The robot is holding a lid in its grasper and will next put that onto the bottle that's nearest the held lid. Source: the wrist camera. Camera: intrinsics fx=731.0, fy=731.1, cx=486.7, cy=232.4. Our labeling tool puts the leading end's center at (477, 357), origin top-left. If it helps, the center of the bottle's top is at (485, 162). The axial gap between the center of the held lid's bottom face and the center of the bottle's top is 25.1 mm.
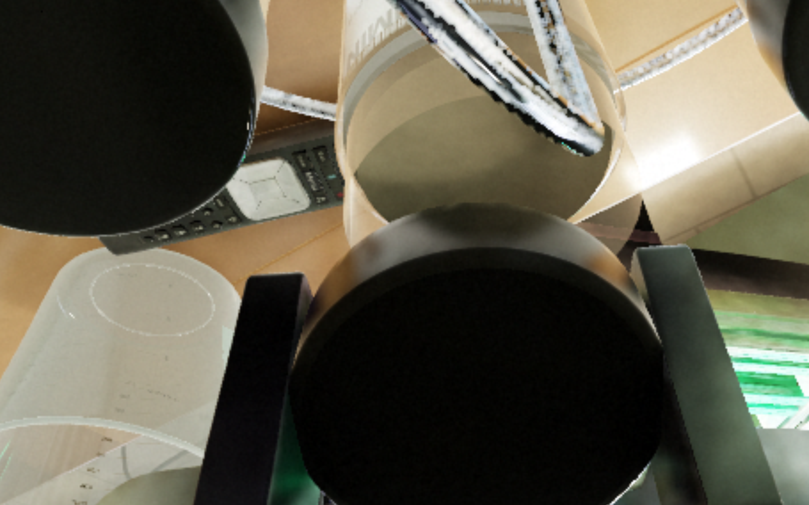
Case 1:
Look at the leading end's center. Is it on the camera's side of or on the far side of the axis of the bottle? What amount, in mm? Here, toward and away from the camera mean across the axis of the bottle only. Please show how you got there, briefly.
Leading end at (477, 357), bottle at (485, 162)
Gap along the axis ≈ 25.1 mm
Pushed straight on, it lands at (461, 222)
Its miss has a component of 56.9 px away from the camera
Scale that way ≈ 4.92 px/mm
Offset = 56.9 / 4.92 = 11.6 mm
So: 11.6 mm to the far side

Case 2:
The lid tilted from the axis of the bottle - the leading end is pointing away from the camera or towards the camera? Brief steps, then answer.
If it were straight, the lid would be seen about 55° from end-on
It's seen about 37° from end-on
Its back end leans 55 - 37 = 18° towards the camera, so its leading end points away from the camera
So: away
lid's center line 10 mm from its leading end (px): (481, 408)
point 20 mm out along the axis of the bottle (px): (502, 265)
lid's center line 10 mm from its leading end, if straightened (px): (485, 425)
